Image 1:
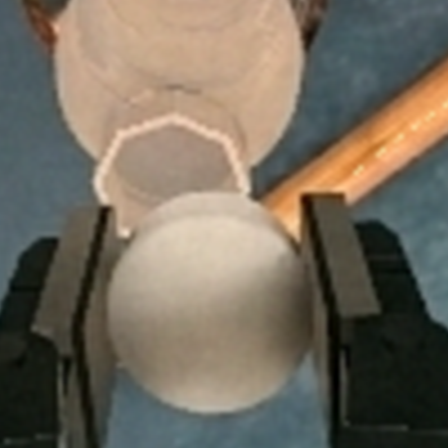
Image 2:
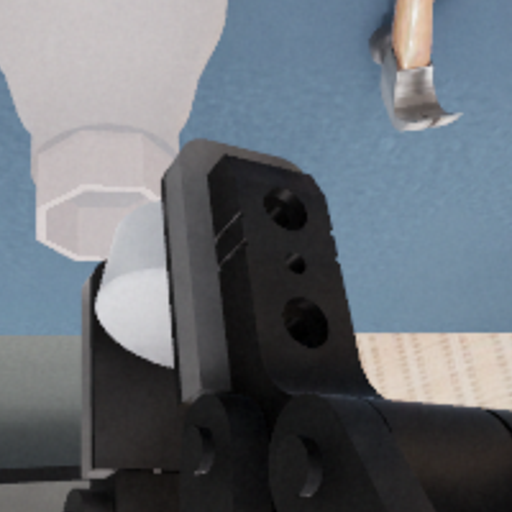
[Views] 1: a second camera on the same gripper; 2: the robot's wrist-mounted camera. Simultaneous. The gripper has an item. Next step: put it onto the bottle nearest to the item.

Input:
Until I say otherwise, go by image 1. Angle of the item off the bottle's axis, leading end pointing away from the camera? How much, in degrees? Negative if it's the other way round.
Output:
15
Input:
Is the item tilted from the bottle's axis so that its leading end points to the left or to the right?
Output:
right
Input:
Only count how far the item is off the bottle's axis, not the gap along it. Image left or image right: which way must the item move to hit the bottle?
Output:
Image left
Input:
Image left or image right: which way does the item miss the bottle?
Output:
Image right
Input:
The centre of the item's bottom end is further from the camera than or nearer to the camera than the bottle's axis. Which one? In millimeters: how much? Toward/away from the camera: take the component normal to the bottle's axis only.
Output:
further, 14.2 mm
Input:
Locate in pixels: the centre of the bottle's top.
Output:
[171, 186]
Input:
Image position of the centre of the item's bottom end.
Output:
[211, 285]
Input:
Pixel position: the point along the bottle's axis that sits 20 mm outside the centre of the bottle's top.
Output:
[167, 249]
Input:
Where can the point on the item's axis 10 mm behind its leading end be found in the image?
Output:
[210, 305]
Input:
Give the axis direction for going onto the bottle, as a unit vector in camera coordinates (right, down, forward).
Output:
[0.03, -0.36, 0.93]
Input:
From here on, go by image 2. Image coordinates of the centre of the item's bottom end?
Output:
[203, 257]
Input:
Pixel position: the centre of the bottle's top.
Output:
[107, 226]
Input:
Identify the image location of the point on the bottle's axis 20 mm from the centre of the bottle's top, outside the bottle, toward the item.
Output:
[111, 336]
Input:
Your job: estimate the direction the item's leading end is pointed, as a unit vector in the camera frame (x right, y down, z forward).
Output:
[0.14, -0.80, 0.58]
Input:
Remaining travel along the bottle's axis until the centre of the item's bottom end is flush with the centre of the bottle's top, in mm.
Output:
6.4 mm
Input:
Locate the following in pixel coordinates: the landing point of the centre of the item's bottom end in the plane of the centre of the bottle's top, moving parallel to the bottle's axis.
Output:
[200, 225]
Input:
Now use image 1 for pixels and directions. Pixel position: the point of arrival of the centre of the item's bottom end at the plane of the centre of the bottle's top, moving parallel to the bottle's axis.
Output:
[210, 265]
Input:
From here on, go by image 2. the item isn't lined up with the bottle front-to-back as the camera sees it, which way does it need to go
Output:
forward, toward the camera
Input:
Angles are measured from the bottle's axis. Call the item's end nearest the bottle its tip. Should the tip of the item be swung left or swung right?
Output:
It should be swung left.
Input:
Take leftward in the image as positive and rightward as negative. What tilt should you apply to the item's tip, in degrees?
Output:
14°
